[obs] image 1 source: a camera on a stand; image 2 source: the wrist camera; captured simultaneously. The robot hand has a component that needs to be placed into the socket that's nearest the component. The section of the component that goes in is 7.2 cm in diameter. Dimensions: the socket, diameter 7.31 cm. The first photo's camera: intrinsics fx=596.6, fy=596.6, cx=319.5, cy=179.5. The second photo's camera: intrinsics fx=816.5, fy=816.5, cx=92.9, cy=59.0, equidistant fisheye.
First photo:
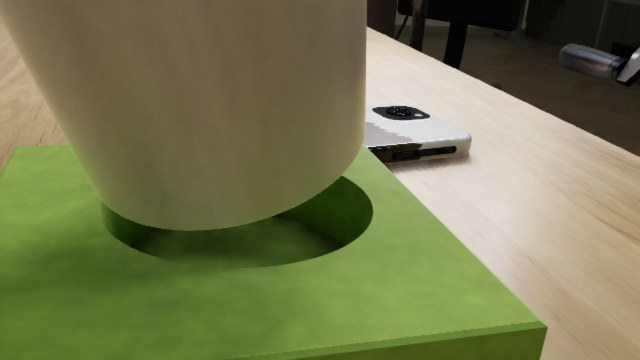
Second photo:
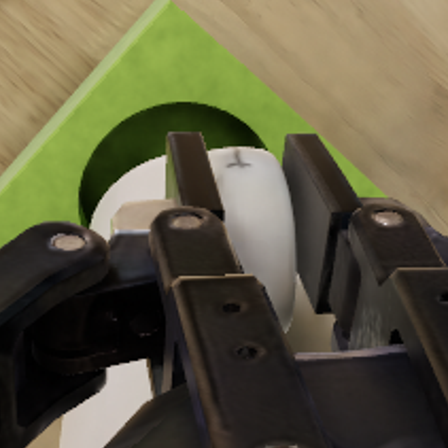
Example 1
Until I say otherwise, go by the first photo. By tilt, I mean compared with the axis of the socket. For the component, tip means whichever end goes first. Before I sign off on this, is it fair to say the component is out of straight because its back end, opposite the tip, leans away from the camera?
No

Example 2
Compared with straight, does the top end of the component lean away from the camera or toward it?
toward

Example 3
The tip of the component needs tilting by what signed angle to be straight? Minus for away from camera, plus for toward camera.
+13°

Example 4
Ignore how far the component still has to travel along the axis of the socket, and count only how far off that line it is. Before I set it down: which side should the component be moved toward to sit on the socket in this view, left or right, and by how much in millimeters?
Right, 2.7 millimeters

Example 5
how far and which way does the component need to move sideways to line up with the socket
2.7 mm right

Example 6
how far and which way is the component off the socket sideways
2.7 mm left

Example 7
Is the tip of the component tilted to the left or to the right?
The tip is tilted to the right.

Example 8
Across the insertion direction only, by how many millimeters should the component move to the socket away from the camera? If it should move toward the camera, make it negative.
+5.8 mm
